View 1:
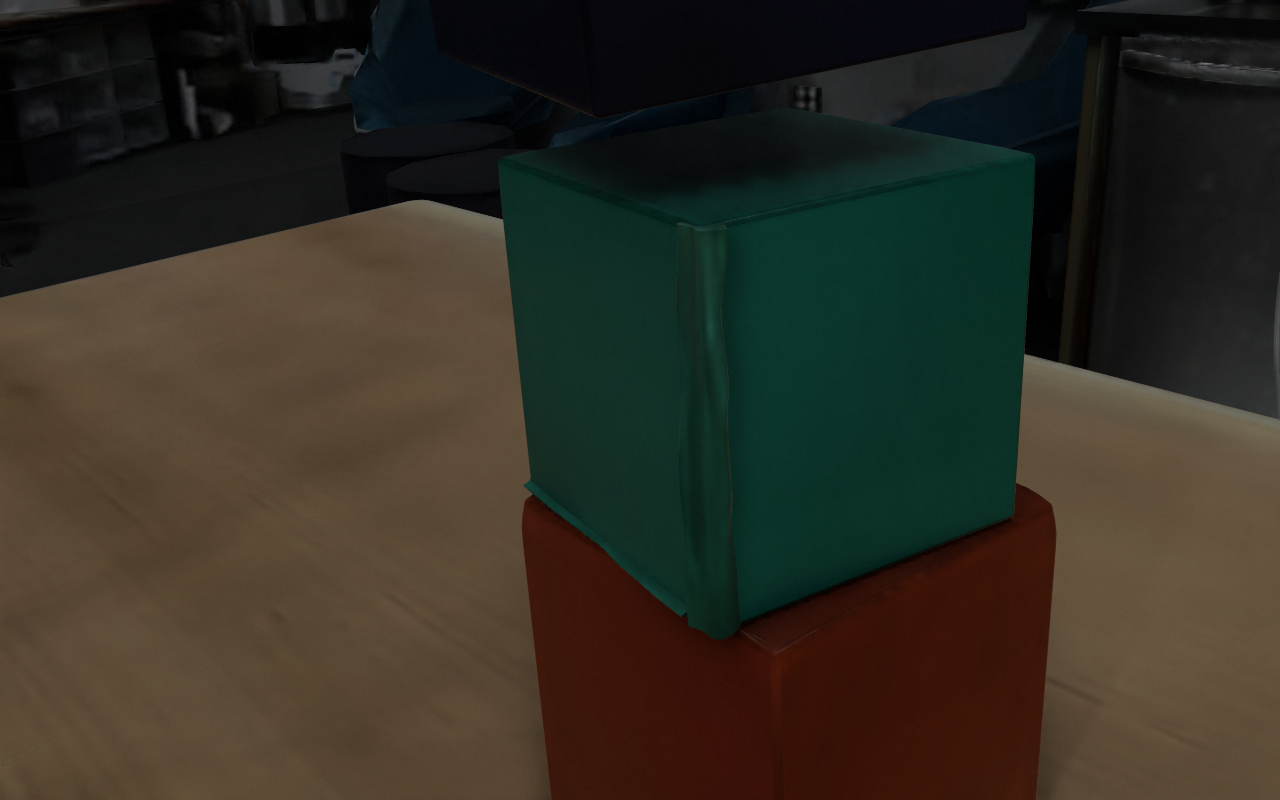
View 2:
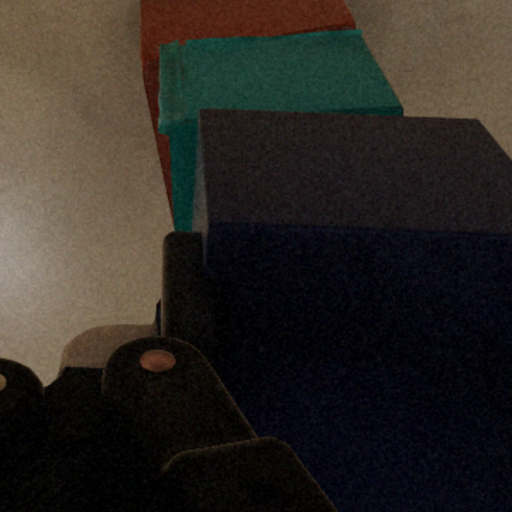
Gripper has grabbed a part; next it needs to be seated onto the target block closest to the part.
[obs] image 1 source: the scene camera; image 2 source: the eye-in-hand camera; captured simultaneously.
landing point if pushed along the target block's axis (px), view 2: [315, 208]
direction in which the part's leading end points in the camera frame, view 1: [0.10, 0.90, 0.43]
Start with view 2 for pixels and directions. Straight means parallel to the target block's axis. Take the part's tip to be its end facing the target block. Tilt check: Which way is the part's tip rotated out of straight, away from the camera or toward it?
The tip is rotated 4° away from the camera.
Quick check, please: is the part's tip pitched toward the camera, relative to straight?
No
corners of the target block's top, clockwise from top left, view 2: [158, 120], [405, 104], [395, 307], [172, 320]
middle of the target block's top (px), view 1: [755, 155]
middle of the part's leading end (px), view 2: [324, 238]
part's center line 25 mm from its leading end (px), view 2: [344, 303]
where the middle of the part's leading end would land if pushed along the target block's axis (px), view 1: [711, 149]
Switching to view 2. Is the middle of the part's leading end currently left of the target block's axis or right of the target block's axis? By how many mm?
7 mm right
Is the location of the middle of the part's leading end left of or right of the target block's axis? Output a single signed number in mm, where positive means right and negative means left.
7
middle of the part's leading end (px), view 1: [707, 44]
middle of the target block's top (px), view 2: [282, 218]
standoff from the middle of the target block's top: 12 mm
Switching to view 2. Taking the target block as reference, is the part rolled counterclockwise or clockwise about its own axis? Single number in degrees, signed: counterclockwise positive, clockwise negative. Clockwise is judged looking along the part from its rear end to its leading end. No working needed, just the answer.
-6
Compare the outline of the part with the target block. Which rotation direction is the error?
Clockwise
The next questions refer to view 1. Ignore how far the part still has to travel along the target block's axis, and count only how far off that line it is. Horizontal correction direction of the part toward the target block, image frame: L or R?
R
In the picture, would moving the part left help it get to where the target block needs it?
No
